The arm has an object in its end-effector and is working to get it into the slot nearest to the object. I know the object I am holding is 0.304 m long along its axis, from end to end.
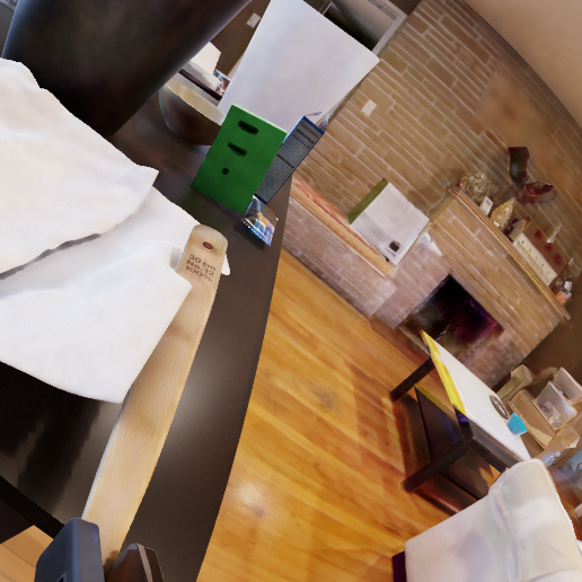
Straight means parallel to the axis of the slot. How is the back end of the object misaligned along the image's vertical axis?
Tilted down
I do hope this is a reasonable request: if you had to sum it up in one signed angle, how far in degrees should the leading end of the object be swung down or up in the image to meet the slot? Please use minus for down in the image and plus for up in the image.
-6°
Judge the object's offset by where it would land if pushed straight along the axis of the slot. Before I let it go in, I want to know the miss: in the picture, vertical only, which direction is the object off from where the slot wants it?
Down
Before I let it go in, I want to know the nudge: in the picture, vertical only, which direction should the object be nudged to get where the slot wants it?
Up
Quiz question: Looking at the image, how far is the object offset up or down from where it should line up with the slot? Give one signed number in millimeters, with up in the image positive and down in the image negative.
-5 mm
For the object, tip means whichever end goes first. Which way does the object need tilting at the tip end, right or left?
Left
